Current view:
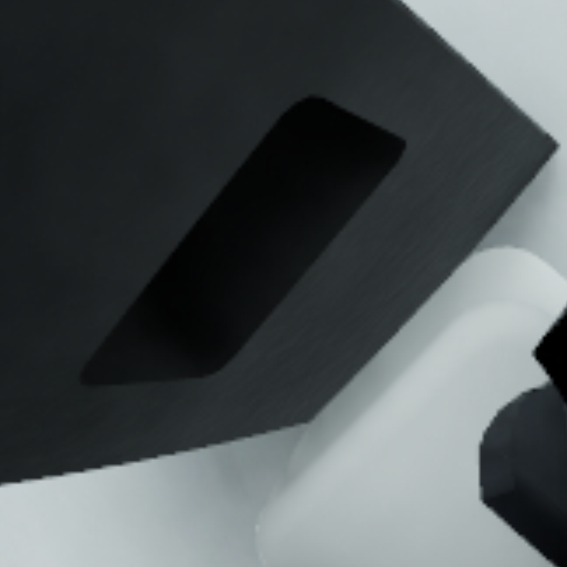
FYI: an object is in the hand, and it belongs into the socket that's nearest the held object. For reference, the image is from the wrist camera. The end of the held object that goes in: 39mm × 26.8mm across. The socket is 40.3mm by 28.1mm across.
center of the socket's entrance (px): (251, 260)
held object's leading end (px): (370, 378)
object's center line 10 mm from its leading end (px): (444, 438)
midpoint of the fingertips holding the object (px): (550, 496)
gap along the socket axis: 18.5 mm
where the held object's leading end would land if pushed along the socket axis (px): (257, 257)
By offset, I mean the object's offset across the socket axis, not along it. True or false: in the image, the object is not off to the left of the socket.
True
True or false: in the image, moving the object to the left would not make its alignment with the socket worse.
True
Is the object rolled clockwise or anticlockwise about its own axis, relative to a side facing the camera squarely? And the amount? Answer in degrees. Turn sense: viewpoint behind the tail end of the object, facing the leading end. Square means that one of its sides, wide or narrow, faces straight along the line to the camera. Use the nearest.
anticlockwise, 22.4 degrees
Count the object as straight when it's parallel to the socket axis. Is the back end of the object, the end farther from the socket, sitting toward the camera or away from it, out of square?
Away from it
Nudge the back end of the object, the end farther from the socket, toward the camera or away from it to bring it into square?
Toward the camera
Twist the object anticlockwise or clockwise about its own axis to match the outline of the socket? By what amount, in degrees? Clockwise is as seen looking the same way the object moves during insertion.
clockwise, 2.0 degrees
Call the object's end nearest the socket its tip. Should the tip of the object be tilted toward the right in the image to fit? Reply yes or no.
yes
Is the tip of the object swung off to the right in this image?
No.
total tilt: 21.7 degrees
